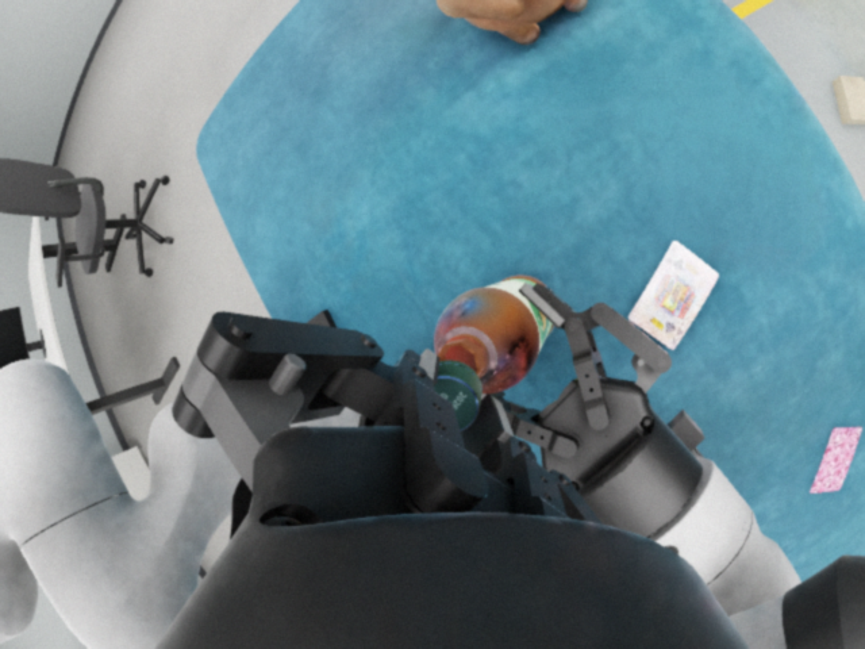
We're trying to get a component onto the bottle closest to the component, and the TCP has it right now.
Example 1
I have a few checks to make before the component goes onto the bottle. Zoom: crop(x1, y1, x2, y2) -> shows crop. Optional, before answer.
crop(400, 310, 540, 450)
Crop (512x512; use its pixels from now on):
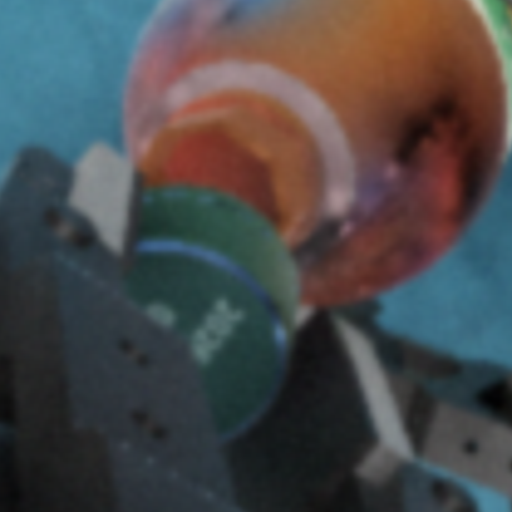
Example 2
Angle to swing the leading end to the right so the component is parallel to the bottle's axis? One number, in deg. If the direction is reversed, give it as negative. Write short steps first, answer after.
Leading end at [184, 289]
10 mm back along its center line: [173, 327]
If it were straight, that would be at [155, 317]
The difference has a component of 17.4 px to the right
At about 8.07 px/mm, that's 17.4 / 8.07 = 2.2 mm
Its back end leans asin(2.2 / 10) = 13° that way, so its leading end points to the left
Answer: 13
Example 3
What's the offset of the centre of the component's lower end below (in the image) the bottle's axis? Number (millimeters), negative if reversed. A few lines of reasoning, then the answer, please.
Leading end at [184, 289], bottle at [208, 202]
Gap along the axis ≈ 14.9 mm
Pushed straight on, it lands at [222, 251]
Its miss has a component of 48.0 px toward the bottom of the picture
Scale that way ≈ 7.11 px/mm
Offset = 48.0 / 7.11 = 6.8 mm
Answer: 6.8
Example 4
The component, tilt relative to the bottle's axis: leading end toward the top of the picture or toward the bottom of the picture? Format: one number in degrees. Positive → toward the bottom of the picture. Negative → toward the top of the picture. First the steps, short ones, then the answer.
Leading end at [184, 289]
10 mm back along its center line: [173, 327]
If it were straight, that would be at [155, 317]
The difference has a component of 8.6 px toward the bottom of the picture
At about 7.83 px/mm, that's 8.6 / 7.83 = 1.1 mm
Its back end leans asin(1.1 / 10) = 6° that way, so its leading end points toward the top of the picture
Answer: -6
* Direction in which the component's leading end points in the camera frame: [0.17, -0.30, 0.94]
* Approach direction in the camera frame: [0.38, -0.18, 0.91]
